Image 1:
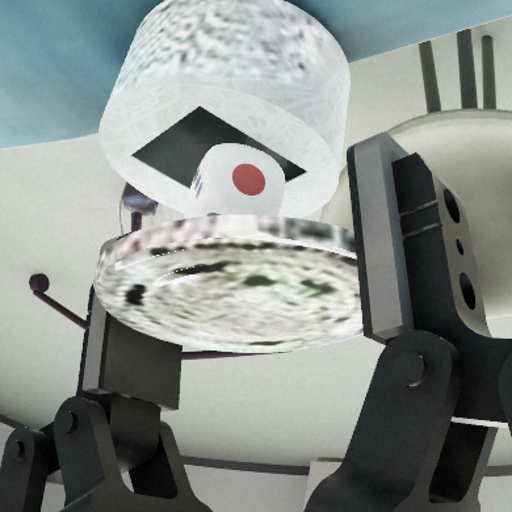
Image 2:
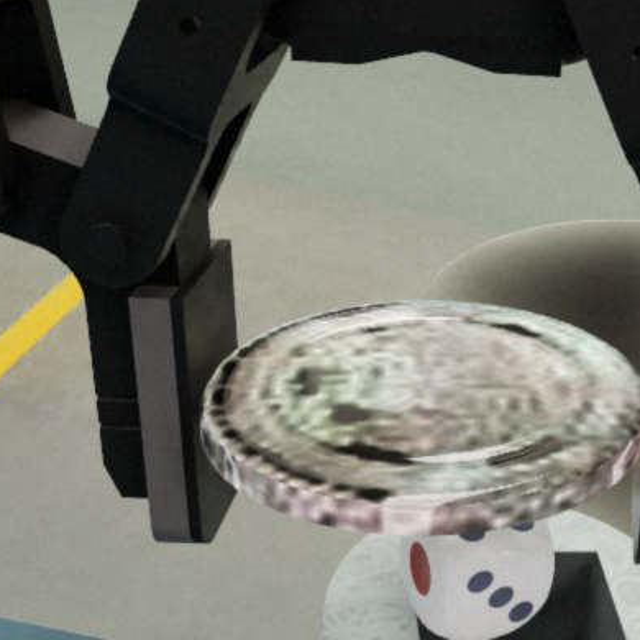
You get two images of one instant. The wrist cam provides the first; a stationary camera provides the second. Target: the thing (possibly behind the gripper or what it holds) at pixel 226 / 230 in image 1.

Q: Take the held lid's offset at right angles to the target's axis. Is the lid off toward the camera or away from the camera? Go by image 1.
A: toward the camera
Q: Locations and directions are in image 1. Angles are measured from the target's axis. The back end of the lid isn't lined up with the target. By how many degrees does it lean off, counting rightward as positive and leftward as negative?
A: +9.3°
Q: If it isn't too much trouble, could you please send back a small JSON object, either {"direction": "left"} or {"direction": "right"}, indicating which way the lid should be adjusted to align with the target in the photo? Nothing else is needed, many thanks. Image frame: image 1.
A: {"direction": "left"}
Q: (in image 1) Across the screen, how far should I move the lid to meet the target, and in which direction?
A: 7.2 mm to the left
